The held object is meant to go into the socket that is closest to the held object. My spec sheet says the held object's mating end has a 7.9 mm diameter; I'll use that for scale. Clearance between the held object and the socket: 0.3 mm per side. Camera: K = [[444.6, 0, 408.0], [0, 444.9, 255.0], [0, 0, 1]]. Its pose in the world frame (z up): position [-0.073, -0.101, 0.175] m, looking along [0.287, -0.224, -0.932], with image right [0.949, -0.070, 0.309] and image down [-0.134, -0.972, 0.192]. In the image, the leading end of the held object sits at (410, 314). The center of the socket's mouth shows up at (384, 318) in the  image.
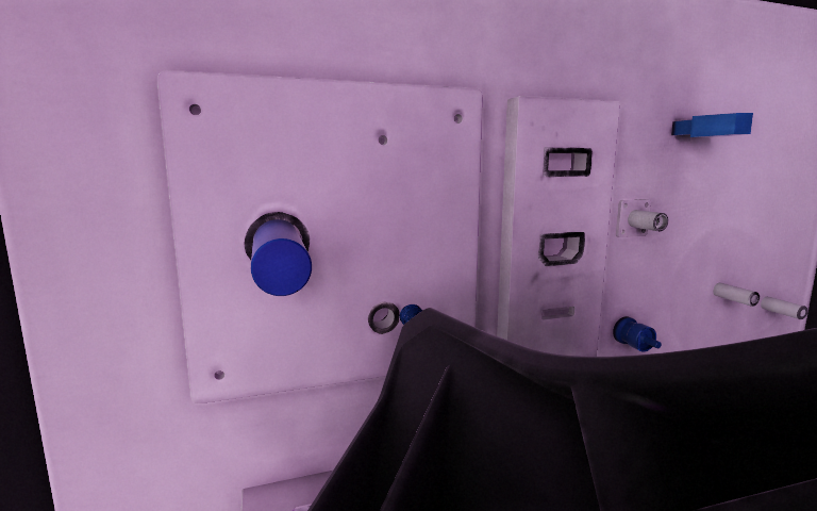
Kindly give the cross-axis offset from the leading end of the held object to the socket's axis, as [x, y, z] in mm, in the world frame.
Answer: [-3.9, -8.8, 0.0]
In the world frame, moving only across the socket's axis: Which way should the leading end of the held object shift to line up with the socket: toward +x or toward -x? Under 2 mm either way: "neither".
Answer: -x
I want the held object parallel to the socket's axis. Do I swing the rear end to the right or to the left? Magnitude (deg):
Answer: Hard to tell from this view: probably between 8° left and 22° right. A closer look or another angle would help.
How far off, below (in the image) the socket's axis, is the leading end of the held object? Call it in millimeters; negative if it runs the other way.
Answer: -9.0
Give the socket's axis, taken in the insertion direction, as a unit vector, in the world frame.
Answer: [0.00, 0.00, -1.00]
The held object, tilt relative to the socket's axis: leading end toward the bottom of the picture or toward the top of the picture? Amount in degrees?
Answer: Hard to tell from this view: probably between 9° up and 21° down. I'd look again from closer, or from another side.
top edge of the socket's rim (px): (383, 308)
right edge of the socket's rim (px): (394, 317)
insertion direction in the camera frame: [-0.31, -0.19, 0.93]
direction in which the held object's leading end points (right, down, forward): [-0.29, -0.23, 0.93]
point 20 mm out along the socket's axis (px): (398, 337)
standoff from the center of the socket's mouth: 23.1 mm
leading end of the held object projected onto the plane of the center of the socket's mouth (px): (391, 295)
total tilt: 2°
